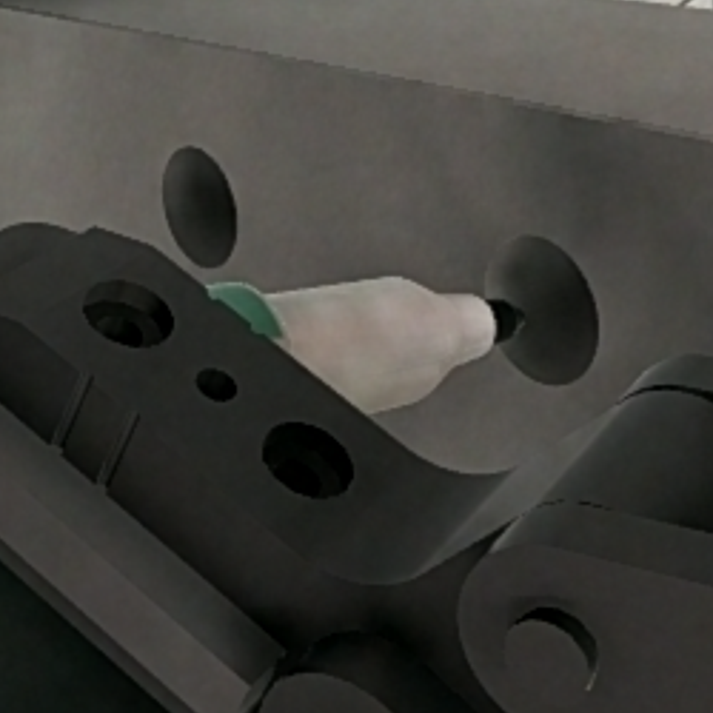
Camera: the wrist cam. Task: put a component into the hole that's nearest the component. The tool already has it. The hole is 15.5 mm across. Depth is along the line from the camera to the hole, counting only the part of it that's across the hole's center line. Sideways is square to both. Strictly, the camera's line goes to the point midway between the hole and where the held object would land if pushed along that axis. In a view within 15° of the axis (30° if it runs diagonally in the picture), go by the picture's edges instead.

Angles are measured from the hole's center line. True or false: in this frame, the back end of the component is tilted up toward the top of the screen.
True
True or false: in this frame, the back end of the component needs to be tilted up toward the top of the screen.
False
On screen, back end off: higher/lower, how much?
Higher, 7°
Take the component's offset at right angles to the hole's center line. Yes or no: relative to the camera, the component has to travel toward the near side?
Yes
